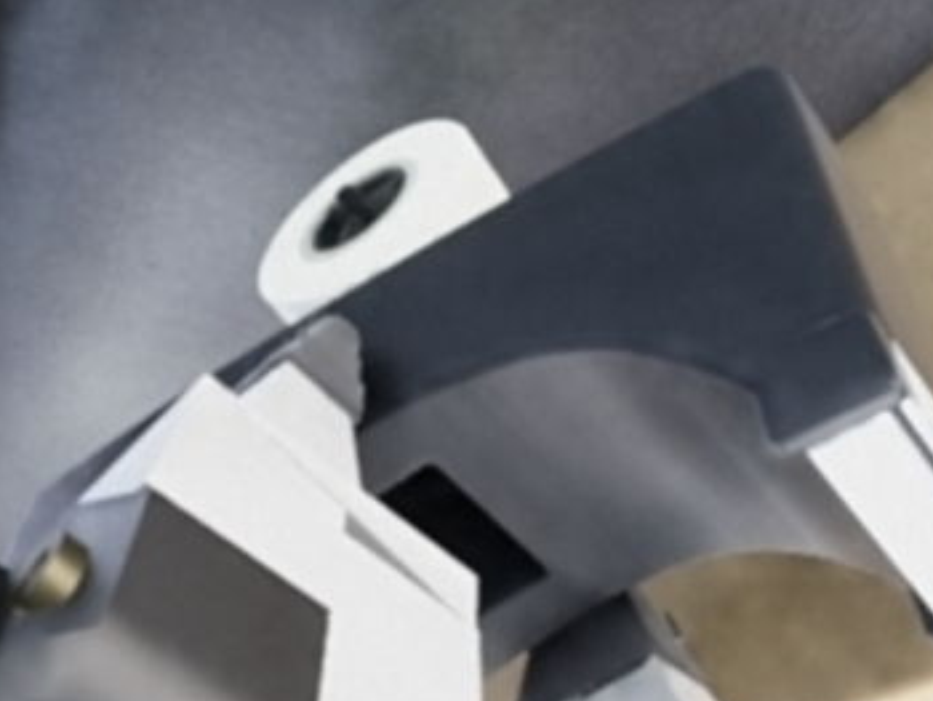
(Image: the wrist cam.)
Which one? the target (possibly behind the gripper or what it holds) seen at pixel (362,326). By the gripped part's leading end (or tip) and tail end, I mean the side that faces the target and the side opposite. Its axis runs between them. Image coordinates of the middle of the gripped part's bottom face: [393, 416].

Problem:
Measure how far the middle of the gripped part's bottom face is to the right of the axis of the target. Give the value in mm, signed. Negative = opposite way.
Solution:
9
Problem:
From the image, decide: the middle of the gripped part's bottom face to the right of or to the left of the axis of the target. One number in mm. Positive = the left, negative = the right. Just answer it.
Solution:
-9
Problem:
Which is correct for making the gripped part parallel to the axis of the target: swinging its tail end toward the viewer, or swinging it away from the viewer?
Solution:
Away
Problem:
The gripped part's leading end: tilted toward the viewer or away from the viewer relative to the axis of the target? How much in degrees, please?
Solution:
7 degrees away
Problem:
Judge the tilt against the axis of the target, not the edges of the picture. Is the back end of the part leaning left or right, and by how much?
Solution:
Right, 3°
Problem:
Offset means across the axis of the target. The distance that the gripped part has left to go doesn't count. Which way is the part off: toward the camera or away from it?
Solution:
Toward the camera, 2 mm.
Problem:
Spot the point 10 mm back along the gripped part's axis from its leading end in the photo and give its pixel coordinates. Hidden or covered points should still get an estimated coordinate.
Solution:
[387, 455]
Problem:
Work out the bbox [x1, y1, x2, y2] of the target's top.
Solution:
[301, 276, 421, 372]
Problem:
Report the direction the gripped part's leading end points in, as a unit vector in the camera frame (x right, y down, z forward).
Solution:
[0.14, -0.67, 0.73]
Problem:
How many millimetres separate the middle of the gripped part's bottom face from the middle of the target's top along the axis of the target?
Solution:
22 mm
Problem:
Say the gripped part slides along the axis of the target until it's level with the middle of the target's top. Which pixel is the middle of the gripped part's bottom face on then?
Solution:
[412, 330]
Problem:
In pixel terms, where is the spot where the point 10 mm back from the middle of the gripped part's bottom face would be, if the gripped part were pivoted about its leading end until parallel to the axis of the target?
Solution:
[383, 460]
